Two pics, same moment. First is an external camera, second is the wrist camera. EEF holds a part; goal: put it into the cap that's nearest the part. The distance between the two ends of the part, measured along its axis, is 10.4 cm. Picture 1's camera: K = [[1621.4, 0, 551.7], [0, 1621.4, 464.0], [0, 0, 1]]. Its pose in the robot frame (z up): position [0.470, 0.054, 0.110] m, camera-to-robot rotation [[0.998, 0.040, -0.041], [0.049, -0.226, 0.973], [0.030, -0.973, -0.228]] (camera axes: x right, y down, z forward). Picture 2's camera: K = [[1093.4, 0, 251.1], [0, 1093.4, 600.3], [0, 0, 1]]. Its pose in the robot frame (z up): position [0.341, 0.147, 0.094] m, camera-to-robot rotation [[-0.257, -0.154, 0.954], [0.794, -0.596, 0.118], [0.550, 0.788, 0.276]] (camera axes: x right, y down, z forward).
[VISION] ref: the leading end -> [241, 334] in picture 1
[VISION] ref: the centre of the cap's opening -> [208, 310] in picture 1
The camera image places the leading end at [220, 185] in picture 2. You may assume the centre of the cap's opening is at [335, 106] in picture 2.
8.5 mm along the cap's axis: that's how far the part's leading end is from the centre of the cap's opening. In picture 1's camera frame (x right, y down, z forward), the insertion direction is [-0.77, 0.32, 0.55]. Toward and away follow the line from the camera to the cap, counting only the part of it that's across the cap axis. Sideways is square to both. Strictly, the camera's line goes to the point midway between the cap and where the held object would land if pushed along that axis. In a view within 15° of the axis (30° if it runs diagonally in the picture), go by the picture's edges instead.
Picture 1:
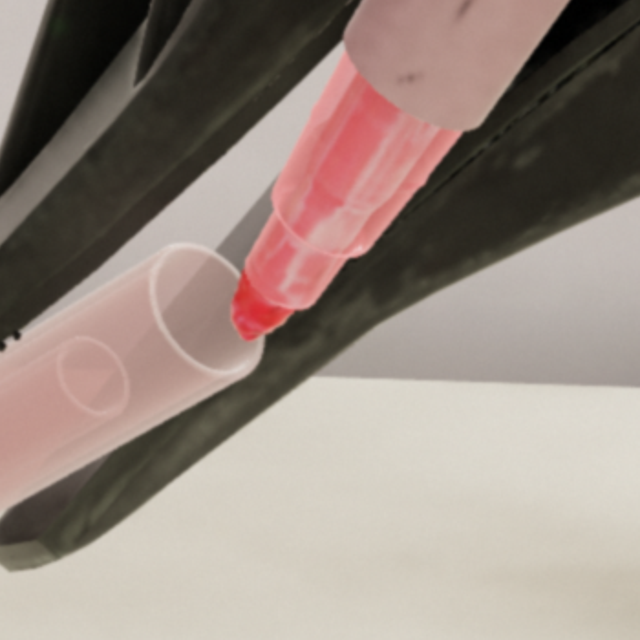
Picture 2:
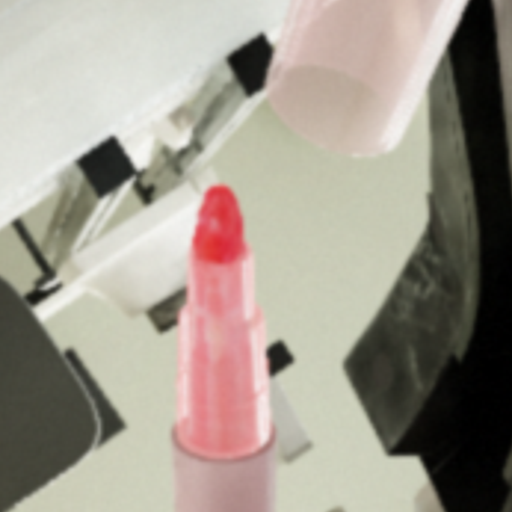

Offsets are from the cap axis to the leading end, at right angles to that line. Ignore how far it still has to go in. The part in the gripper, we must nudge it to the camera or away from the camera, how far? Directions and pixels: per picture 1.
Away from the camera, 8 mm.

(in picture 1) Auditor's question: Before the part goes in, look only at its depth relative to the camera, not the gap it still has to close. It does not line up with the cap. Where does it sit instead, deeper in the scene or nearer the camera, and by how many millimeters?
Nearer the camera, 8 mm

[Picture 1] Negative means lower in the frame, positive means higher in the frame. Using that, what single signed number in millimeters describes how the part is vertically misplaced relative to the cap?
-3 mm

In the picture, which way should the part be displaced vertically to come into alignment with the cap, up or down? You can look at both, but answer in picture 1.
Up

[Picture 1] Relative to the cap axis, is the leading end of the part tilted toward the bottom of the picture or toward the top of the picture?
down
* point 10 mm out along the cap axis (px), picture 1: [288, 264]
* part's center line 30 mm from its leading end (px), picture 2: [225, 461]
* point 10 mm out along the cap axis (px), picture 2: [298, 200]
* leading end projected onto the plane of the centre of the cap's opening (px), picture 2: [247, 101]
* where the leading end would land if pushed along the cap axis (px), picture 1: [171, 373]

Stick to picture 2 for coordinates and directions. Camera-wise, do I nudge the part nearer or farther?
farther

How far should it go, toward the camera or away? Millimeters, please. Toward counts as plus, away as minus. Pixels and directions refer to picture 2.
-4 mm
